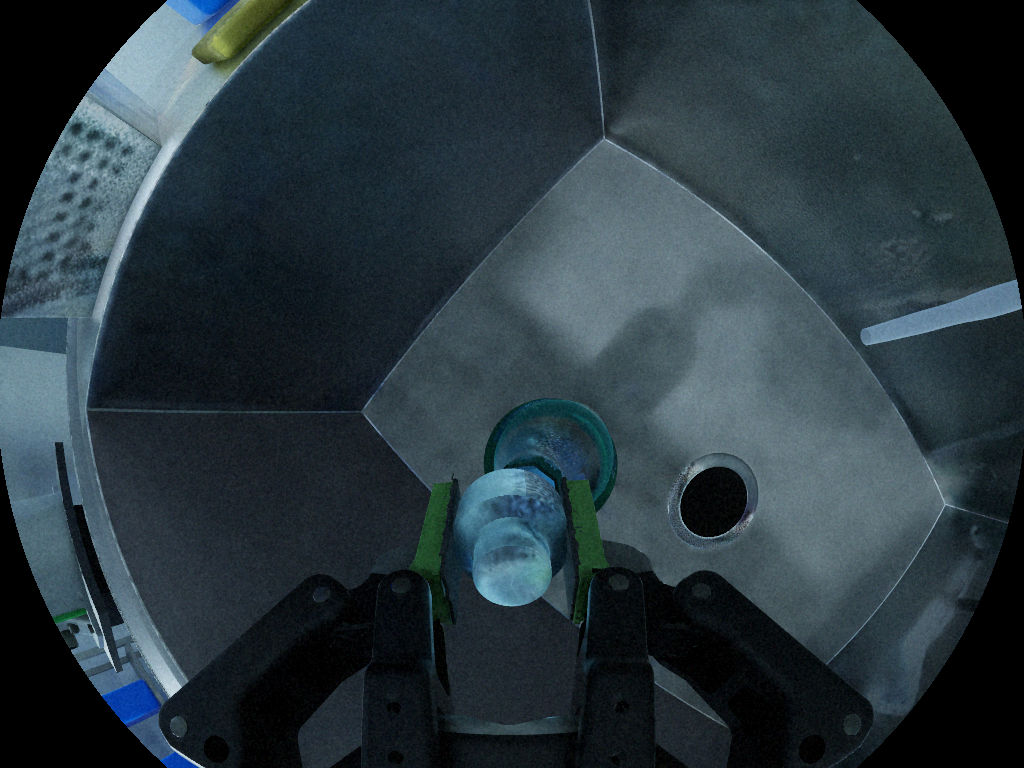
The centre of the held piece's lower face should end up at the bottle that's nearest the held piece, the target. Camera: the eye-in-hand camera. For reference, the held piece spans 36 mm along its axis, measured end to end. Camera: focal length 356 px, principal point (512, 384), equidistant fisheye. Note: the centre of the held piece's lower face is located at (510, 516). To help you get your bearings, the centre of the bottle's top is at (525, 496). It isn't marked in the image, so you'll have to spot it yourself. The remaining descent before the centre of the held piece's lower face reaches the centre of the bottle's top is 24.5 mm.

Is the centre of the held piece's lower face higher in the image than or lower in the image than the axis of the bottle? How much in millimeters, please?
0.5 mm lower
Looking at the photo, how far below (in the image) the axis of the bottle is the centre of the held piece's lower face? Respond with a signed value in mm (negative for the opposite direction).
0.5
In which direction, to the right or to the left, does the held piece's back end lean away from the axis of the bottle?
right
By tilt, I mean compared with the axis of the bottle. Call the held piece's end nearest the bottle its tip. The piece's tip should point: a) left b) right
b
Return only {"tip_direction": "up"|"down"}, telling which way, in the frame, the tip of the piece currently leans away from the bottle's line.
{"tip_direction": "up"}
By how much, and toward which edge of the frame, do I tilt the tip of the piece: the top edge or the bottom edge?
8° toward the bottom edge
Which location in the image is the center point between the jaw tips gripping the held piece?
(511, 503)
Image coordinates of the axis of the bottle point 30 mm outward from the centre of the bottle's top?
(506, 520)
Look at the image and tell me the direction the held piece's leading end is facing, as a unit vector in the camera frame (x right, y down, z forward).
[-0.01, -0.08, 1.00]
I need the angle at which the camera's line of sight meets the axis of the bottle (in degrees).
18
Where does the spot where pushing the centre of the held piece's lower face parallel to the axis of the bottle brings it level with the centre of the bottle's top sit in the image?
(525, 498)
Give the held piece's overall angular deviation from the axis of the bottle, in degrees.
16
